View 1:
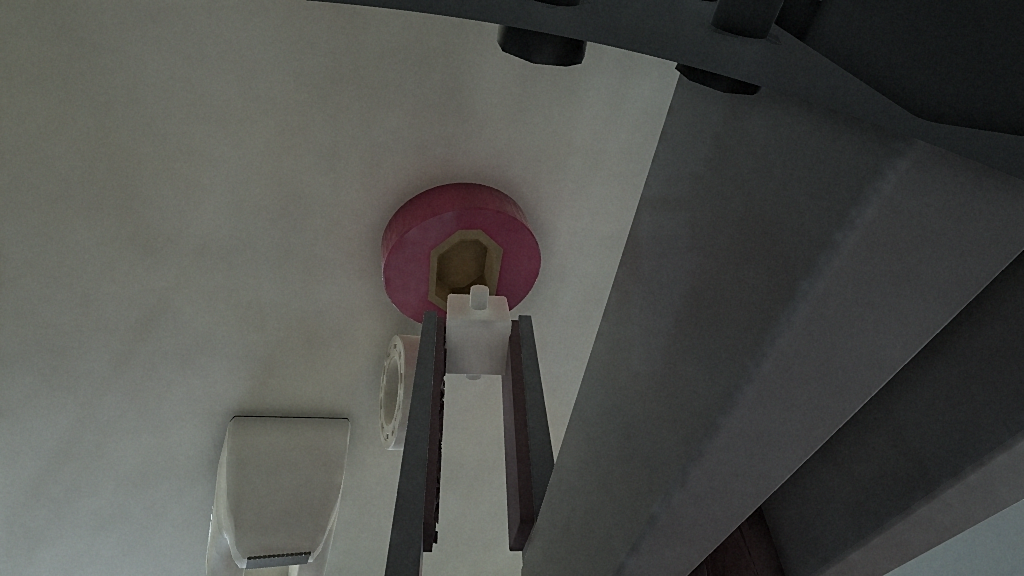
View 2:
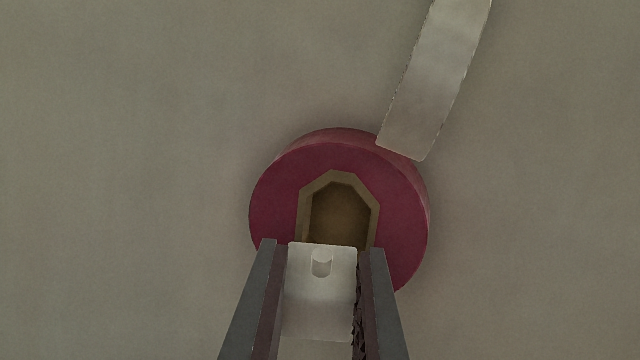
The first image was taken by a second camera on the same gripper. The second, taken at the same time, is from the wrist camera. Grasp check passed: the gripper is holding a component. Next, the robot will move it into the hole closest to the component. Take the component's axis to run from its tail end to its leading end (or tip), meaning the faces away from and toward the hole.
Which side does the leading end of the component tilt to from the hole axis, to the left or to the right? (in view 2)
Left
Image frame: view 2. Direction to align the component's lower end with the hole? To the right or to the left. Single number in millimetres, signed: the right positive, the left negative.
0
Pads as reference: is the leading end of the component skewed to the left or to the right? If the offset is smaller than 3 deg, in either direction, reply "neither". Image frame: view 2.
neither
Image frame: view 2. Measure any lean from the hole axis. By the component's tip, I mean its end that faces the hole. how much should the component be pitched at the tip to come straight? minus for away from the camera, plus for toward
-16°
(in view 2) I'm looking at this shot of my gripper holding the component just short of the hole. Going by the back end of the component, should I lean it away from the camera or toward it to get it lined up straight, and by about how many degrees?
Toward the camera, 16°
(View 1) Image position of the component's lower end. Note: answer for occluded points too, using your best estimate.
(475, 319)
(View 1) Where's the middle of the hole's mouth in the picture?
(464, 275)
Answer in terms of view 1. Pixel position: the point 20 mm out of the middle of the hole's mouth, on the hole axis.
(475, 318)
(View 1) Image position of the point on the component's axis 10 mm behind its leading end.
(476, 336)
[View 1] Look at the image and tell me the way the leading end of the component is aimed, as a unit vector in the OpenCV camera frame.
[-0.10, -0.39, 0.91]
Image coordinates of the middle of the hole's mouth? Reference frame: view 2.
(335, 229)
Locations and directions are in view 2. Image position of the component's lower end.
(320, 264)
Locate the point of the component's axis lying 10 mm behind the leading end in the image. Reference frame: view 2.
(318, 296)
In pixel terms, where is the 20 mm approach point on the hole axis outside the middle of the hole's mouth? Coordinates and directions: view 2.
(320, 264)
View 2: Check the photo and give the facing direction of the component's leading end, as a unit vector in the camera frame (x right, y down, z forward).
[0.06, -0.67, 0.74]
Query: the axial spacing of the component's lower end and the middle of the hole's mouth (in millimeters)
20
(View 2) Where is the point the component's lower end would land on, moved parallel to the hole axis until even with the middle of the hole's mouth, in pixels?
(335, 229)
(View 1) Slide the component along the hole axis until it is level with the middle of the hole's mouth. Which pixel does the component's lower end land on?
(464, 275)
